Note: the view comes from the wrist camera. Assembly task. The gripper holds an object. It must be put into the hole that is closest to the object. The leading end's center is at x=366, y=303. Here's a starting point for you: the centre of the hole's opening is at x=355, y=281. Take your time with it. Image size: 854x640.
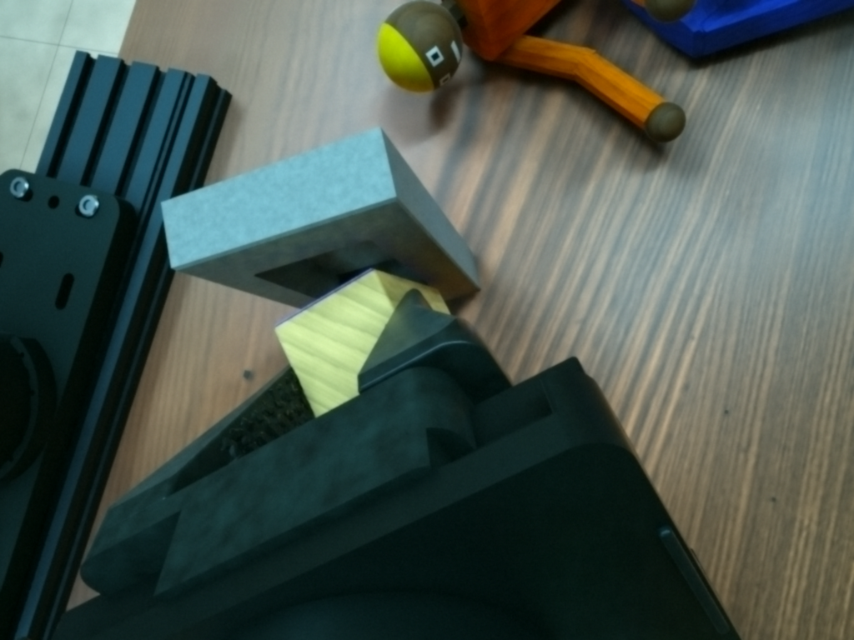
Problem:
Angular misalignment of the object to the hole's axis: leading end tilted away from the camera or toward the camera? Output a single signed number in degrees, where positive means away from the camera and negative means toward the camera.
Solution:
0.1
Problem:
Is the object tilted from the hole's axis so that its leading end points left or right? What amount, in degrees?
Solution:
left, 13.8°
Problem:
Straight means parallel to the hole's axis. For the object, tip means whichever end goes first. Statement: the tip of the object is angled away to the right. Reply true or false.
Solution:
false
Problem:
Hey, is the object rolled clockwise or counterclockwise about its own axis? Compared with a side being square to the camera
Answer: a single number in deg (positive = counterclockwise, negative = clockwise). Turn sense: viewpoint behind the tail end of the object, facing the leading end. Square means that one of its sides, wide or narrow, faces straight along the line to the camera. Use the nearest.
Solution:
17.4
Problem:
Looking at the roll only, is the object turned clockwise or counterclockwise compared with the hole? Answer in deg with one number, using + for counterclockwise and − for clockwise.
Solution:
3.2
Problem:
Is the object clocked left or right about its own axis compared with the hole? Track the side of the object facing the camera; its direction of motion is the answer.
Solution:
left
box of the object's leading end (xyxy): [270, 265, 437, 329]
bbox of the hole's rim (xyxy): [251, 239, 431, 309]
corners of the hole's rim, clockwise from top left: x=251, y=275, x=369, y=239, x=431, y=285, x=345, y=309
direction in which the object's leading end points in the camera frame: [-0.45, -0.88, 0.15]
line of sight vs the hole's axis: 74.8°
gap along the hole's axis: 7.5 mm
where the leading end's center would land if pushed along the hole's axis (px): x=361, y=279
